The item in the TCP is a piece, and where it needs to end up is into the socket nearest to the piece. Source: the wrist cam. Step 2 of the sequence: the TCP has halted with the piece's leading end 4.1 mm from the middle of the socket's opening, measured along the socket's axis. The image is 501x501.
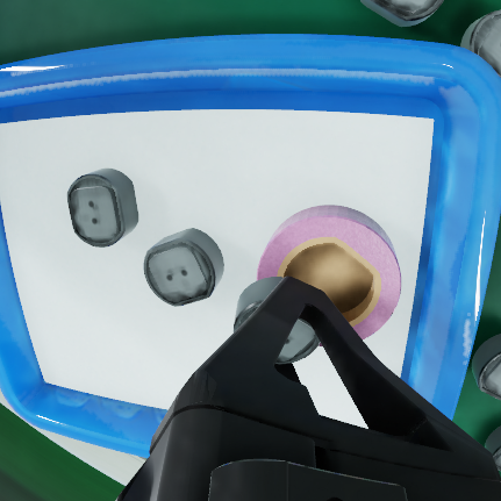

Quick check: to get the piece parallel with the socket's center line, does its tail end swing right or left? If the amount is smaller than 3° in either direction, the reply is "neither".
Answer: left

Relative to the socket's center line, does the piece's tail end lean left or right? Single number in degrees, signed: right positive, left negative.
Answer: +9

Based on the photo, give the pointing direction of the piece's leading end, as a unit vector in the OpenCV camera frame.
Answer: [-0.03, -0.50, 0.86]

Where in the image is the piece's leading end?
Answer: (278, 308)

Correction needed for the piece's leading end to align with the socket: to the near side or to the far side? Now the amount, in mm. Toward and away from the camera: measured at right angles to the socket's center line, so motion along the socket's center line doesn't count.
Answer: near side, 9.9 mm

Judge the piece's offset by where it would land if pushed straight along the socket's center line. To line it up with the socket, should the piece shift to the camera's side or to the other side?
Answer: the camera's side

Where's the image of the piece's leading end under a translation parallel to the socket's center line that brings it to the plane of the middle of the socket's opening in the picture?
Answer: (280, 303)

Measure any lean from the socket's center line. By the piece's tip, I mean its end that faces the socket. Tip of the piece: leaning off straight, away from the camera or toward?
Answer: Toward

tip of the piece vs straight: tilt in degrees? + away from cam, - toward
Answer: -9°

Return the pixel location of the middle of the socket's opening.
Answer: (328, 286)
